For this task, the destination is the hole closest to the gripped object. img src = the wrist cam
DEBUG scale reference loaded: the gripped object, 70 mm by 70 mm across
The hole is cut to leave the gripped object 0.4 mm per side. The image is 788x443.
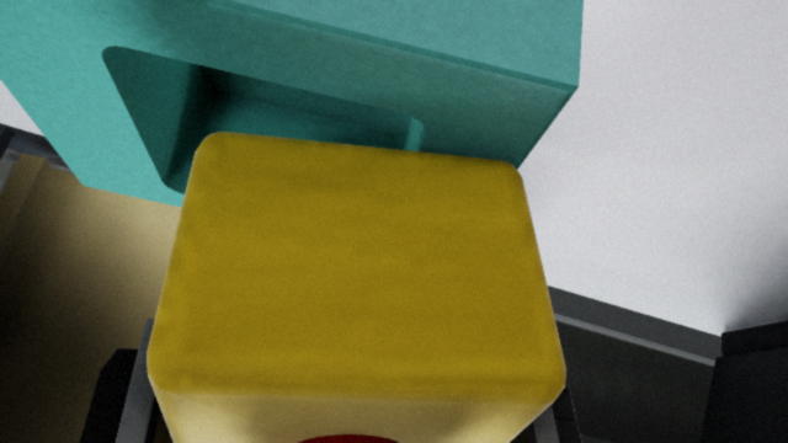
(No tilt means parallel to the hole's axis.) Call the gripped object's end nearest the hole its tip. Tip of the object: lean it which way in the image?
Right

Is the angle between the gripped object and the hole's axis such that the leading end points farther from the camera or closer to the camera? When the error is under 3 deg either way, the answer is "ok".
farther

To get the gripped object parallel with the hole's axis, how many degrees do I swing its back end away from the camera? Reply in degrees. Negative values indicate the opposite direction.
16

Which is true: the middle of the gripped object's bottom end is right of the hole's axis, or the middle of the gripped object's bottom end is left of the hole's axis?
right

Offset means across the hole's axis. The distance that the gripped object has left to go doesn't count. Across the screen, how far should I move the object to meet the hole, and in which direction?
23.7 mm to the left
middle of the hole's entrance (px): [272, 162]
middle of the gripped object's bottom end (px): [349, 231]
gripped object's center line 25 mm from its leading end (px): [348, 318]
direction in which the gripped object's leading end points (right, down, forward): [-0.04, -0.79, 0.61]
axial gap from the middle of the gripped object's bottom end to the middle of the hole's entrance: 14.0 mm
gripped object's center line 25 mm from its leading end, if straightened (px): [328, 326]
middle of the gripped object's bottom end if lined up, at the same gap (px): [258, 209]
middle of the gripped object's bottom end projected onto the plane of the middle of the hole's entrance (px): [360, 184]
